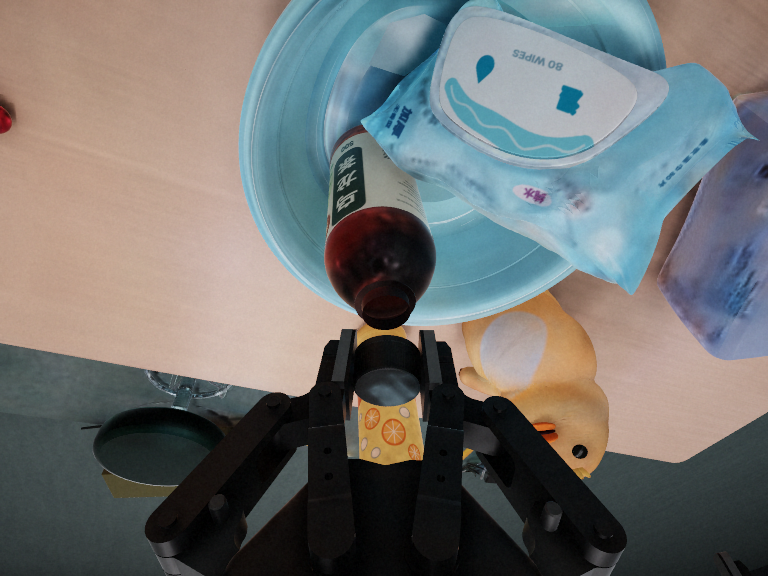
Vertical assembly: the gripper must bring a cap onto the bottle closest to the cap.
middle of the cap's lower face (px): (387, 356)
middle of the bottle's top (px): (385, 304)
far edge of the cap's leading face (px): (389, 377)
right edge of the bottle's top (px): (416, 300)
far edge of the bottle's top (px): (387, 325)
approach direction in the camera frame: [-0.08, -0.66, 0.75]
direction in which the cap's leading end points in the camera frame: [0.02, -0.67, 0.75]

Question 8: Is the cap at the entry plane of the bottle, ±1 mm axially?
no
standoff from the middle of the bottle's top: 33.7 mm
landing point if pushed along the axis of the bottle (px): (381, 306)

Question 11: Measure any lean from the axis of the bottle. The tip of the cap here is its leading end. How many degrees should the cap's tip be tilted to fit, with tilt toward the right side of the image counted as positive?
-5.5°

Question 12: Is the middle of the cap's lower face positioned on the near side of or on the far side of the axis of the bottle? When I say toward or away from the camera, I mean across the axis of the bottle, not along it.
far side

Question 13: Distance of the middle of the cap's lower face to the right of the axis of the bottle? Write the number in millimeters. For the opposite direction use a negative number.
-2.0

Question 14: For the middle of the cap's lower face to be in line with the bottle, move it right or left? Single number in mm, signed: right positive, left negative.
2.0
